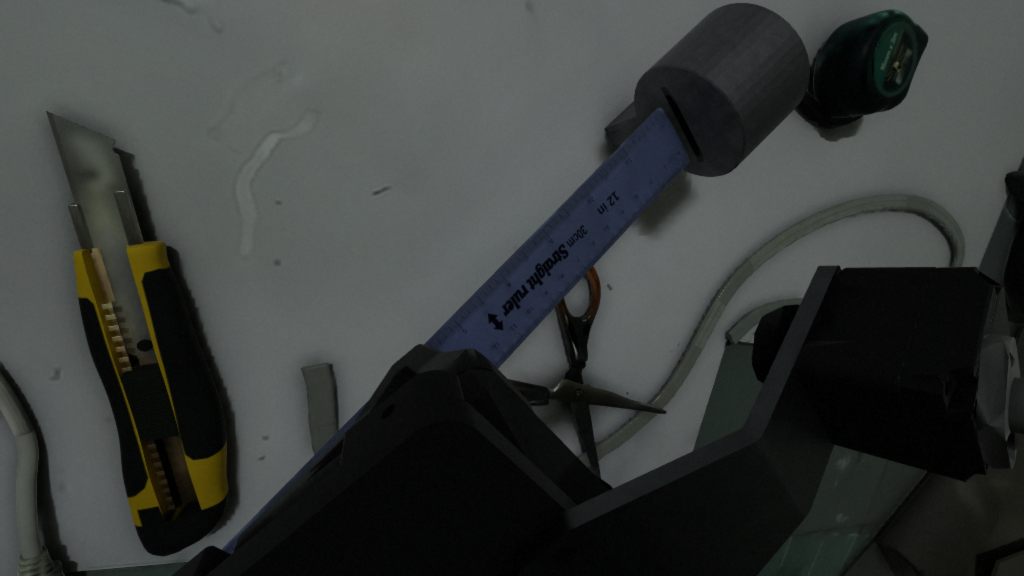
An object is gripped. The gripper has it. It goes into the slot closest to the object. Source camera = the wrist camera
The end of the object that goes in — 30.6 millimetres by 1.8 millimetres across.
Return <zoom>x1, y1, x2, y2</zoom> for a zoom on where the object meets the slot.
<zoom>500, 50, 740, 290</zoom>
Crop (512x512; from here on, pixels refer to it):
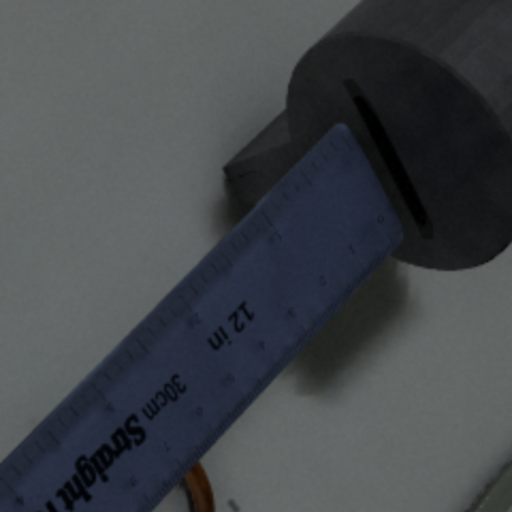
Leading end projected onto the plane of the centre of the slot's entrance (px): (389, 165)
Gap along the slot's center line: 4.3 mm

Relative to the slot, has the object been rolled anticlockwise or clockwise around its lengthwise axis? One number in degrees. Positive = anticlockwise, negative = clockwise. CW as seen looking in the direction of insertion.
1

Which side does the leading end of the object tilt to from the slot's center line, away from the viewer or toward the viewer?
Away
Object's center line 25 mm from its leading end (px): (303, 254)
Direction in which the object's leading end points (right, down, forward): [0.68, -0.71, 0.19]
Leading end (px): (375, 178)
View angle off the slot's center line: 55 deg
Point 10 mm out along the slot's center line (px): (361, 192)
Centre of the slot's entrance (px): (392, 162)
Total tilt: 5 deg
